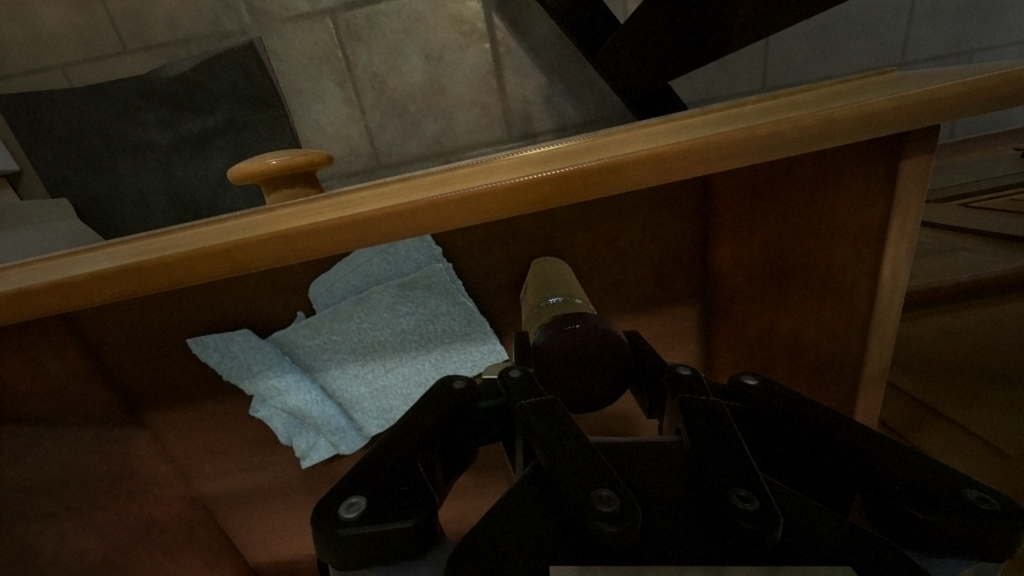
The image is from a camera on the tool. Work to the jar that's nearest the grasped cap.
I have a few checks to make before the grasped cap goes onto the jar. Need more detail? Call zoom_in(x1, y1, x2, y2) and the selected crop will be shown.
zoom_in(500, 230, 670, 400)
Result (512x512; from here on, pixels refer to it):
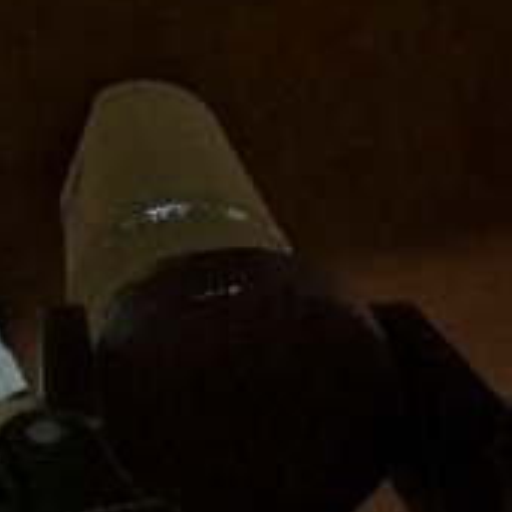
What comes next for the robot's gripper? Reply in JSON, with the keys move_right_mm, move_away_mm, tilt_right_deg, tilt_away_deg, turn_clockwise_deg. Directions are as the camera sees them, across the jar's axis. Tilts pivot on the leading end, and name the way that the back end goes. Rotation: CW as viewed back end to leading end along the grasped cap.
{"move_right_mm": -3.1, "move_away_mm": 4.6, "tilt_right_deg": 1, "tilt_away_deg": -1, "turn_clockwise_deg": 0}
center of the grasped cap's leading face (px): (232, 380)
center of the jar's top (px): (198, 342)
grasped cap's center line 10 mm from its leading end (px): (245, 420)
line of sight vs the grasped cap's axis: 34.1°
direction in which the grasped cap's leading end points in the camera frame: [-0.01, -0.37, 0.93]
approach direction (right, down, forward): [-0.02, -0.36, 0.93]
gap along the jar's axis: 20.8 mm
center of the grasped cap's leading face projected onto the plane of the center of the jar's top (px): (209, 313)
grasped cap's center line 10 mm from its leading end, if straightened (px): (246, 419)
